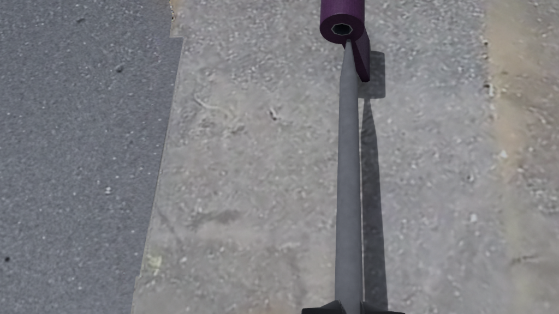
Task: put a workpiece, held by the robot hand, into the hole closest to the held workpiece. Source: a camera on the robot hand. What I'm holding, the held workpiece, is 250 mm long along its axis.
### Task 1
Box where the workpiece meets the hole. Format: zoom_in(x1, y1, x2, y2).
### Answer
zoom_in(310, 0, 410, 100)
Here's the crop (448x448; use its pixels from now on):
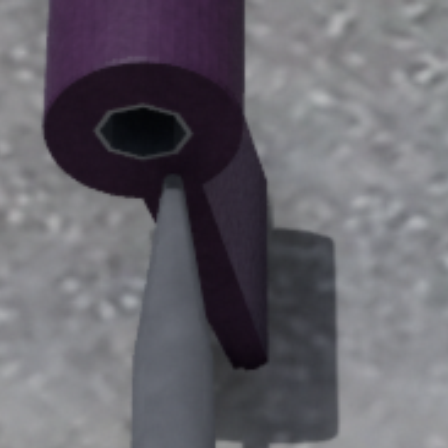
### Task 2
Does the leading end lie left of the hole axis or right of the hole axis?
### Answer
Right
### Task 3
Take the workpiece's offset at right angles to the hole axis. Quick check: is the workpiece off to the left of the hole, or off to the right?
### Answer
It's off to the right.
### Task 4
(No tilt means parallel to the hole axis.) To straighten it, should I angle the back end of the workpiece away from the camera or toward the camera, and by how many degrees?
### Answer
Away from the camera, 4 degrees
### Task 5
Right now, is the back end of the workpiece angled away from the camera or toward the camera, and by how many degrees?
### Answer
Toward the camera, 4 degrees
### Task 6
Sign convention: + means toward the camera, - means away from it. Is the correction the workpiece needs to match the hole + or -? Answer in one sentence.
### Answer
The correction is +.
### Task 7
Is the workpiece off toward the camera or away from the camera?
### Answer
away from the camera
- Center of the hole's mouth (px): (143,132)
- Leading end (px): (173,180)
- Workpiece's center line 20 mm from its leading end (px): (172,320)
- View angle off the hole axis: 47°
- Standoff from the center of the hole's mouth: 1 mm
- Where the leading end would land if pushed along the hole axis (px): (173,174)
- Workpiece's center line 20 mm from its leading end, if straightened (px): (170,330)
